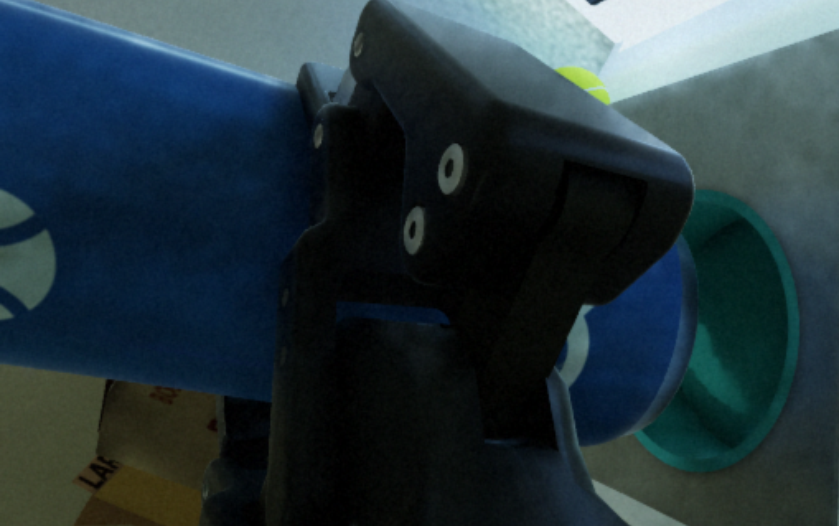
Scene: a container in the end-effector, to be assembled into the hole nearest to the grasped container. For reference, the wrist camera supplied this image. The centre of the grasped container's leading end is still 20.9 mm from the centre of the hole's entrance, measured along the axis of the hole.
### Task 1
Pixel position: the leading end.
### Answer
(632, 322)
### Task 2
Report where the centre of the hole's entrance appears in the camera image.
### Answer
(685, 324)
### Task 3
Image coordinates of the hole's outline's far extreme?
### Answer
(610, 317)
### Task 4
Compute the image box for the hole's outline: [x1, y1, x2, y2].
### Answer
[610, 201, 788, 458]
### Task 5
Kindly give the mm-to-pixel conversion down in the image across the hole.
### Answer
3.3
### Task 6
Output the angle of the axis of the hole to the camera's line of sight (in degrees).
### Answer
47.8°
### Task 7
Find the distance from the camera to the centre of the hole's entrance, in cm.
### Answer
22.0 cm
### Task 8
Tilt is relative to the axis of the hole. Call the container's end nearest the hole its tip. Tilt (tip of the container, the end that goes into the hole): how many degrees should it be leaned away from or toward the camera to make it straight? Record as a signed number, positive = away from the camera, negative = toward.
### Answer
5.2°
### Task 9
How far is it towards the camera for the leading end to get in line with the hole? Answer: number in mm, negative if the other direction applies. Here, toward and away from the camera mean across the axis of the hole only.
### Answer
-1
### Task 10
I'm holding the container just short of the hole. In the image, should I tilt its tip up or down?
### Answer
Up
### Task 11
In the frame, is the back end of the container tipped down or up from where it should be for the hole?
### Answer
up
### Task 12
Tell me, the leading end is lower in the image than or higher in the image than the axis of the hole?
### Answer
lower
